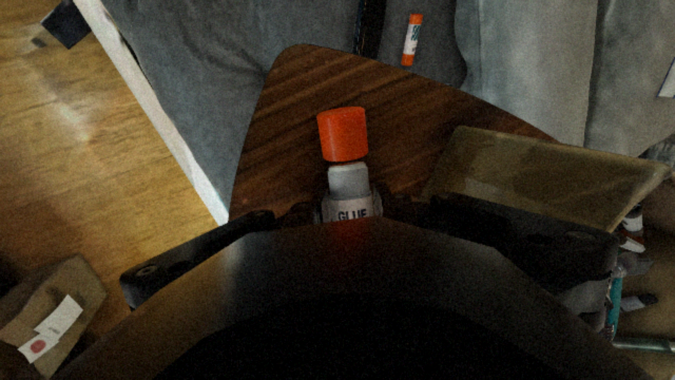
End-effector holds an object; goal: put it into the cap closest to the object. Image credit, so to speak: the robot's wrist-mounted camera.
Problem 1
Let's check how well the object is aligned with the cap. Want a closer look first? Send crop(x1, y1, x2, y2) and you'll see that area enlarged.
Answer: crop(290, 110, 410, 230)
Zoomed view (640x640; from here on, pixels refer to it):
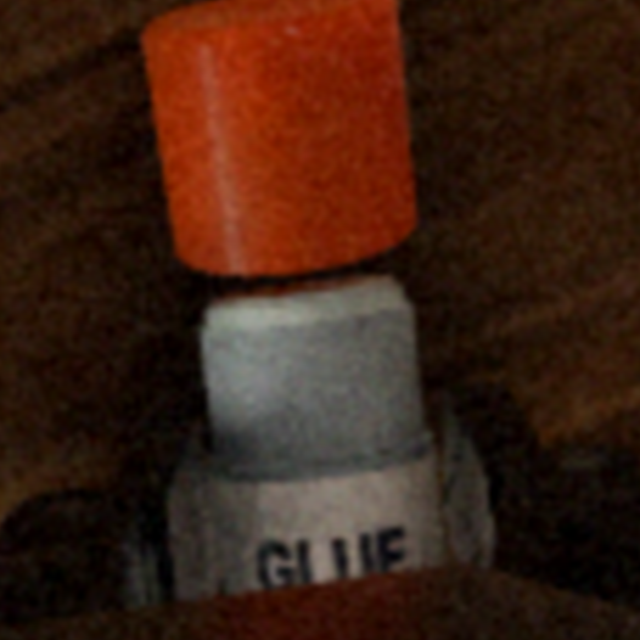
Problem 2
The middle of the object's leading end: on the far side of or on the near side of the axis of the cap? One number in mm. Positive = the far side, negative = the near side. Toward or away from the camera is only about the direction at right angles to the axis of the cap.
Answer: 0
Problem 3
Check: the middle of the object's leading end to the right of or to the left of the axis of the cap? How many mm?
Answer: 0 mm
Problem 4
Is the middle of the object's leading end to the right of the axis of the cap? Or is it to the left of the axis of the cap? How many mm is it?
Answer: 0 mm
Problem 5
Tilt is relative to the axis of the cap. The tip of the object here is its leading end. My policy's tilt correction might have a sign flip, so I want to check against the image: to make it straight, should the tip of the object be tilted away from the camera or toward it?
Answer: The tip should be tilted toward the camera.
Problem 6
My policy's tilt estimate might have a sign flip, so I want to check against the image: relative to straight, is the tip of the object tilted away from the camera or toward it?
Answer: The tip is tilted away from the camera.
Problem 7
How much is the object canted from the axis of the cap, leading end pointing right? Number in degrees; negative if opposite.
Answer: 1
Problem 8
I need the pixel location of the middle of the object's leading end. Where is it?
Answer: (301, 286)
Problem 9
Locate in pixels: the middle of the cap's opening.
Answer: (296, 234)
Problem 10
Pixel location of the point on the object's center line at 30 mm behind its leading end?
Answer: (331, 540)
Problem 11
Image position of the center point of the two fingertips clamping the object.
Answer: (323, 478)
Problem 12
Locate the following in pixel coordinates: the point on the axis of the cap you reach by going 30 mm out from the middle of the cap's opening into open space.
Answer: (327, 471)
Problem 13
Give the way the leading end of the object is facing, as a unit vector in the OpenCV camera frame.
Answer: [-0.12, -0.98, -0.15]
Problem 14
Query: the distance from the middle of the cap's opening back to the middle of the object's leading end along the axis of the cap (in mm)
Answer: 6 mm
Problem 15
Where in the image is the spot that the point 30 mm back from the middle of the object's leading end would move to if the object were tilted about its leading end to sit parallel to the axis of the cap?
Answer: (332, 516)
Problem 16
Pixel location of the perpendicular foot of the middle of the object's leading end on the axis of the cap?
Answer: (303, 286)
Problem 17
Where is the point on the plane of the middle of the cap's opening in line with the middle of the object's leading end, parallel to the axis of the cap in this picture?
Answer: (294, 234)
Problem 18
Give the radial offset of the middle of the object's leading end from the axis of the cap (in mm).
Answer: 0 mm
